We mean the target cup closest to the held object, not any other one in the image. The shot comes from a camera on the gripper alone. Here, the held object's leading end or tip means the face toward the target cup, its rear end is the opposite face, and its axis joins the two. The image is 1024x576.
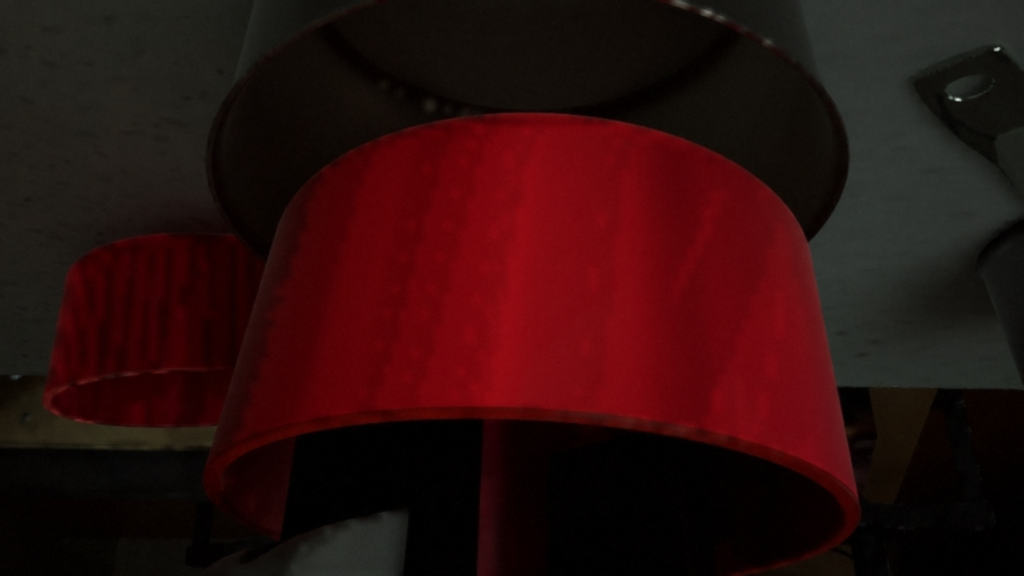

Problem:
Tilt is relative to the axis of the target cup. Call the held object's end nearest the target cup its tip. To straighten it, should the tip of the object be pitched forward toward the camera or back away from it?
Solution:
The tip should be pitched forward toward the camera.

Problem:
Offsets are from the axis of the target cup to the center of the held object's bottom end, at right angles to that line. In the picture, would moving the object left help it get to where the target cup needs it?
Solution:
Yes

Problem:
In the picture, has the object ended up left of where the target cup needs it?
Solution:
No

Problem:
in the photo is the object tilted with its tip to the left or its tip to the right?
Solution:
right

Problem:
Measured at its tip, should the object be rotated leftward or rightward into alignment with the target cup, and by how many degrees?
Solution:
Leftward, 3°

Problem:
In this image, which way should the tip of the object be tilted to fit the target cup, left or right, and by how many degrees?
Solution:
Left, 3 degrees
